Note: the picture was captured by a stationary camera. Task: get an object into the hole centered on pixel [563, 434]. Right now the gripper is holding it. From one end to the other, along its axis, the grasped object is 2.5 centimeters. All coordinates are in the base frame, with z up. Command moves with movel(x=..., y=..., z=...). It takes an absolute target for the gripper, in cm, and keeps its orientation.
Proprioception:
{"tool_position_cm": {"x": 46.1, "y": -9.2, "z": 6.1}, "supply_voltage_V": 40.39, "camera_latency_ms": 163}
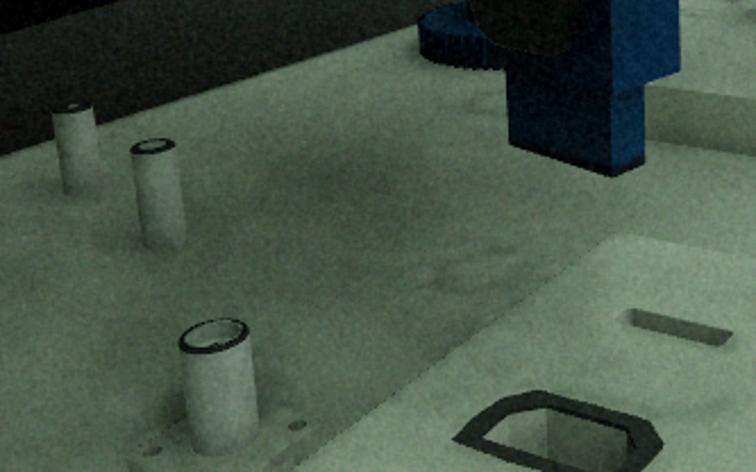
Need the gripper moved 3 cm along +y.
movel(x=46.1, y=-6.2, z=6.1)

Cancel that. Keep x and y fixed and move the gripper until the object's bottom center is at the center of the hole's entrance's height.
movel(x=46.1, y=-9.2, z=2.9)
